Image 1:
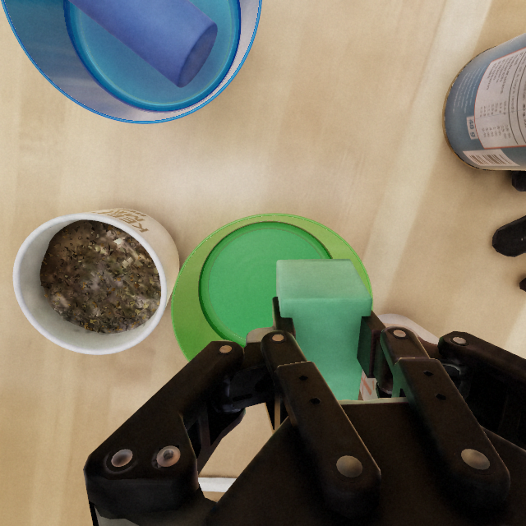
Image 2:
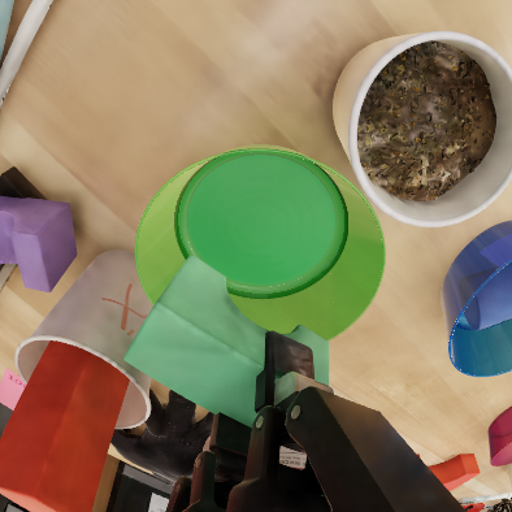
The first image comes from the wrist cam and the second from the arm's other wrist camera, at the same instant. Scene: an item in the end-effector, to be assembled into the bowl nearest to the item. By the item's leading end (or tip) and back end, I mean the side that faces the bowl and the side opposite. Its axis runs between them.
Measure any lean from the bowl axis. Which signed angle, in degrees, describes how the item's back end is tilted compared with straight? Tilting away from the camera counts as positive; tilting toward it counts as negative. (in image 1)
+9°

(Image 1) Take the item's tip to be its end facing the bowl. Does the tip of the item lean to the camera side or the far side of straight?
It leans to the camera side, by 9°.

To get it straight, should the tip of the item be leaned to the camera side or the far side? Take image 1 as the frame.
Lean it 9° to the far side.

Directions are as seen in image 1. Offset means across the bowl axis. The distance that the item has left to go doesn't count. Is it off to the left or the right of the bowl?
right

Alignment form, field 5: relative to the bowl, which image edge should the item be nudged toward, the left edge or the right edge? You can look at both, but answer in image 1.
Left edge

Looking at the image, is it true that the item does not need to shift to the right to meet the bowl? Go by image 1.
Yes

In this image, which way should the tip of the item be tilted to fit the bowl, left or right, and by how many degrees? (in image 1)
Left, 4 degrees
